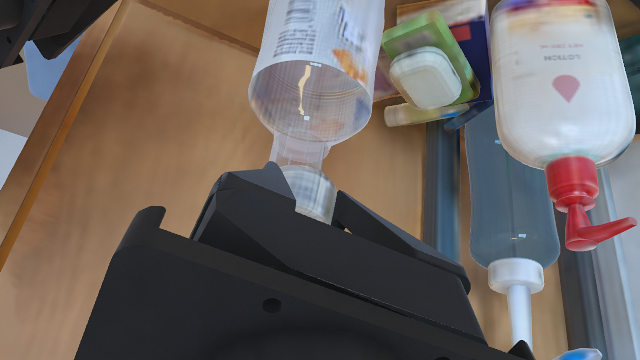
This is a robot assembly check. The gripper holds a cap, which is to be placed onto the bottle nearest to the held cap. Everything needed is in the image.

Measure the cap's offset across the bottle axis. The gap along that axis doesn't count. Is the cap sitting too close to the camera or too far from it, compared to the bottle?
Too close
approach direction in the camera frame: [0.14, -0.85, 0.50]

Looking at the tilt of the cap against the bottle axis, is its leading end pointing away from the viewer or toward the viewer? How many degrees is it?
away, 5.3°

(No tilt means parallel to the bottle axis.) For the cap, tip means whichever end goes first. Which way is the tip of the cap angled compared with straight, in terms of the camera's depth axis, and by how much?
Away from the camera, 5.3°
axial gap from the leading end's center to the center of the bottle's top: 8.7 mm
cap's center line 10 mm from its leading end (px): (298, 203)
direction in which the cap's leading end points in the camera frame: [0.16, -0.80, 0.58]
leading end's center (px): (302, 184)
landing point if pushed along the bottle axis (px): (305, 166)
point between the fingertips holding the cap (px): (300, 189)
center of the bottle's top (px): (294, 171)
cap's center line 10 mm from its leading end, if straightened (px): (298, 205)

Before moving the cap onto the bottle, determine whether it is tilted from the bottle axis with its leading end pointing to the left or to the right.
right

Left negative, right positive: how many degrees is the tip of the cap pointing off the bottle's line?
2.1°
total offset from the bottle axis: 7.4 mm
